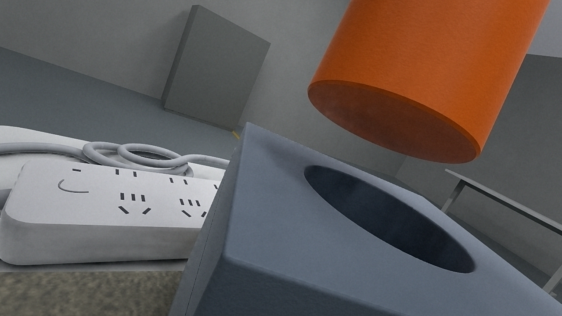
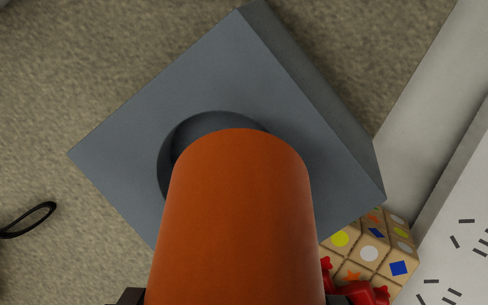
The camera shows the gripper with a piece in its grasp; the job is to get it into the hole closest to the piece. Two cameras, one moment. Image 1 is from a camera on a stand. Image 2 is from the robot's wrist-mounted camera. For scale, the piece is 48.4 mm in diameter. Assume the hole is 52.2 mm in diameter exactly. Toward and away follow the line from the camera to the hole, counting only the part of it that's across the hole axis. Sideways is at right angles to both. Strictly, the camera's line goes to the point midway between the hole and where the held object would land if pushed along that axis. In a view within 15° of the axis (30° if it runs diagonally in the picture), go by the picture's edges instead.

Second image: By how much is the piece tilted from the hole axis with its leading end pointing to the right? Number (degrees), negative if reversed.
-12

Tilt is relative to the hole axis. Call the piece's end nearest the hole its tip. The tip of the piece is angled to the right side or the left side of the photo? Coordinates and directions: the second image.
It is angled to the left side.
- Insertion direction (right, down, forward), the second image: [0.14, -0.32, 0.94]
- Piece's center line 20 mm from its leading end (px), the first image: [412, 65]
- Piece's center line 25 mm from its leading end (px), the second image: [238, 234]
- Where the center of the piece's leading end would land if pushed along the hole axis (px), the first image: [347, 190]
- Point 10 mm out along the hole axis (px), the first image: [400, 179]

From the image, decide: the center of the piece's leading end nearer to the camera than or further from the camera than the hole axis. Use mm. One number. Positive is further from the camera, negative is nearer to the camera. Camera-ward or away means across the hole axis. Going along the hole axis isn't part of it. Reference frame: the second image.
-8.6
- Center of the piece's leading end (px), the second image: [240, 186]

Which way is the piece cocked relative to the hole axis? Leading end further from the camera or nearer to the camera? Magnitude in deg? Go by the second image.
Nearer, 11 degrees
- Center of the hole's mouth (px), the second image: [221, 176]
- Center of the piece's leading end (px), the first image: [382, 127]
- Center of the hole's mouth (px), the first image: [383, 208]
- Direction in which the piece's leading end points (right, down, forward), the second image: [0.02, -0.55, 0.84]
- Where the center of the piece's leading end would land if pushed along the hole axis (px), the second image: [248, 165]
